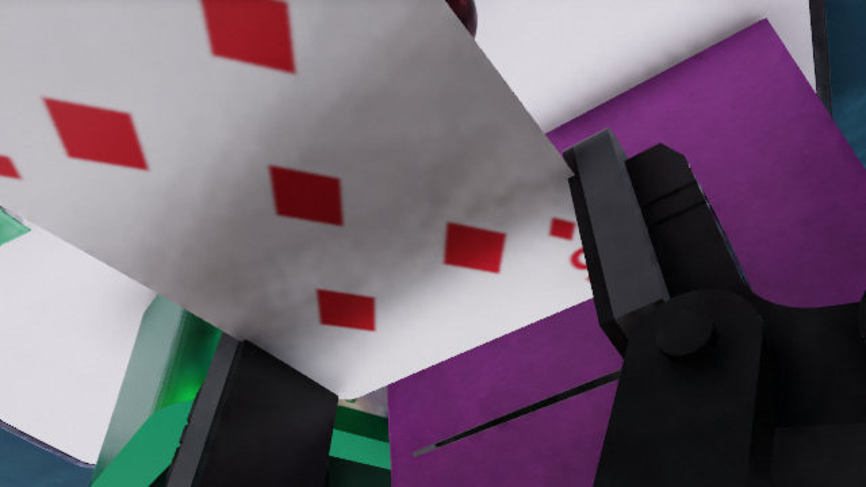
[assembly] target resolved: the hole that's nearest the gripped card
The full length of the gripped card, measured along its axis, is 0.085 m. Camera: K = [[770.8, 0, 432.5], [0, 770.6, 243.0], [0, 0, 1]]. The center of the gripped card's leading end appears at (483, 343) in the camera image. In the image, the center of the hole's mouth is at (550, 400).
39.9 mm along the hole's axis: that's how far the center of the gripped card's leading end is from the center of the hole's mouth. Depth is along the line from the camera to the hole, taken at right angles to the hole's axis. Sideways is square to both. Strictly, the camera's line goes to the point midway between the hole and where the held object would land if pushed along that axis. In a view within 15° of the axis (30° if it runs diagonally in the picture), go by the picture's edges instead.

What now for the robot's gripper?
Move the gripped card 10.8 mm farther from the camera. Then push it straight in.
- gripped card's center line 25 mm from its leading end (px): (392, 268)
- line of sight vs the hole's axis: 35°
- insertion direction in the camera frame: [0.55, 0.51, 0.66]
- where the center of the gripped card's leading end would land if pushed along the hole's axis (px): (587, 430)
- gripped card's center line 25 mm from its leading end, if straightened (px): (392, 266)
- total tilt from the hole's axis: 1°
